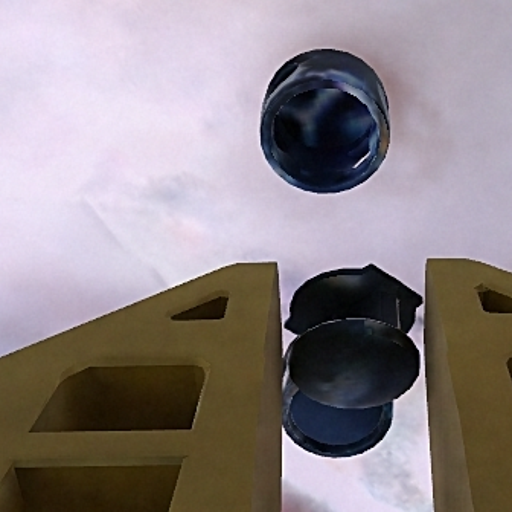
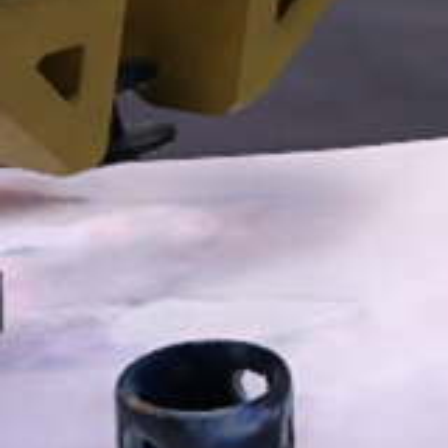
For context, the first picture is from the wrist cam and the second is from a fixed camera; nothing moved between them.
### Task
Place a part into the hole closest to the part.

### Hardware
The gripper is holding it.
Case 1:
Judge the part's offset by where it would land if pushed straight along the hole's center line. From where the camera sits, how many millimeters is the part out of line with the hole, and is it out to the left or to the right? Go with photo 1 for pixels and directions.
3 mm, to the right

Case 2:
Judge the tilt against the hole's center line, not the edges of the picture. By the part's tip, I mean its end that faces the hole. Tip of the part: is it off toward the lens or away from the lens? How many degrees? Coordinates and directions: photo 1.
Toward the lens, 15°

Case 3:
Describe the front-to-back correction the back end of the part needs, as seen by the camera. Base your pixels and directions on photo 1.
Leaning toward the camera

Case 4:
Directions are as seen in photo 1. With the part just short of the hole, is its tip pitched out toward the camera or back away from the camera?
Out toward the camera

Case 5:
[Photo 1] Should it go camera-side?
Yes.

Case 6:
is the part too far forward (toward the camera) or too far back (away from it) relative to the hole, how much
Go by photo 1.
too far back, 8 mm

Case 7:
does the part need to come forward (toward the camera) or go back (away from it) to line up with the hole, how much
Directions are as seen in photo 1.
forward, 8 mm
